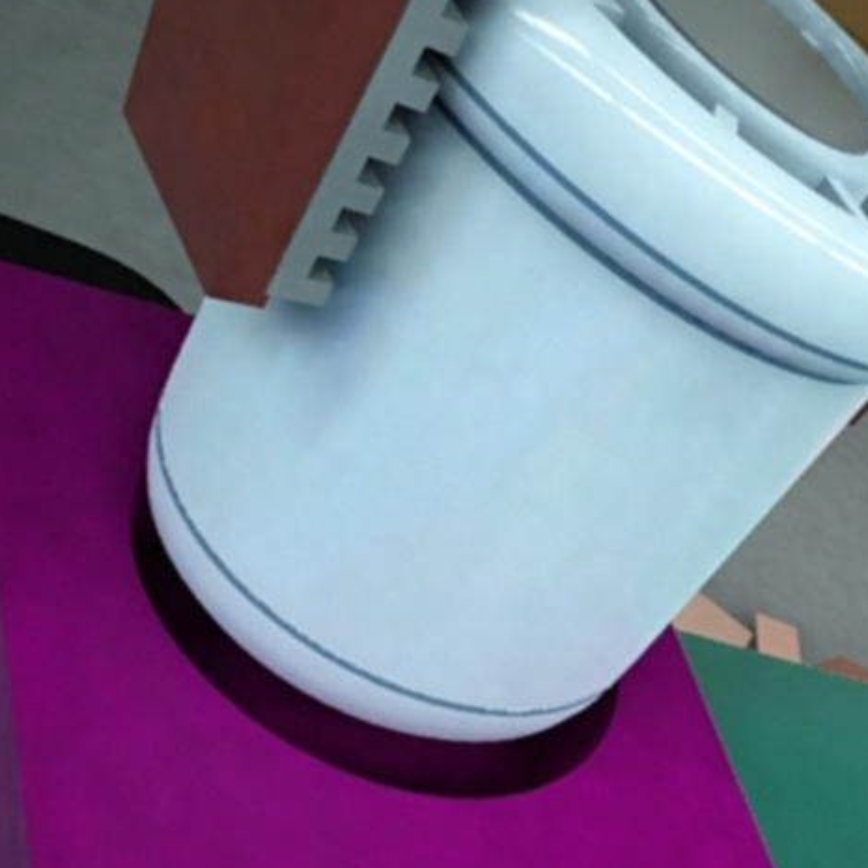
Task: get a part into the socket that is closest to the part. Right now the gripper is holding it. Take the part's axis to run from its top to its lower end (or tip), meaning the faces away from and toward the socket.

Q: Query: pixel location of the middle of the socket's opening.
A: [403, 587]
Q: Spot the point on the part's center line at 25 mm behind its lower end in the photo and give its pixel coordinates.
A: [509, 390]
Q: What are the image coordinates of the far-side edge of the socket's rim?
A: [480, 469]
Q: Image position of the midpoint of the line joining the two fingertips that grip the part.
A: [572, 292]
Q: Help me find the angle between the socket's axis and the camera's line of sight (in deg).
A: 50
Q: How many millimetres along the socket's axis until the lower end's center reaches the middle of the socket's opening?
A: 1.0 mm
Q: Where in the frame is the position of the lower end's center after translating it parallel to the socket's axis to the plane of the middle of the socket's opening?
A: [391, 566]
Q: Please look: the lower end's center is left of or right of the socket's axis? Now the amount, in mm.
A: 2.1 mm left
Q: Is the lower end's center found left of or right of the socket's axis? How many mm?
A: 2.1 mm left
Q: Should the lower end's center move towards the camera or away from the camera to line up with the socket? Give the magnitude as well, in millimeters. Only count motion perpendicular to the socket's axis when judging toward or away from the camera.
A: 1.8 mm towards
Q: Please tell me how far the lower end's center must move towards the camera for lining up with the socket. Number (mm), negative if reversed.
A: 1.8
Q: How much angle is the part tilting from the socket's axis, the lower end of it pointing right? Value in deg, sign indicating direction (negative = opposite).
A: 0
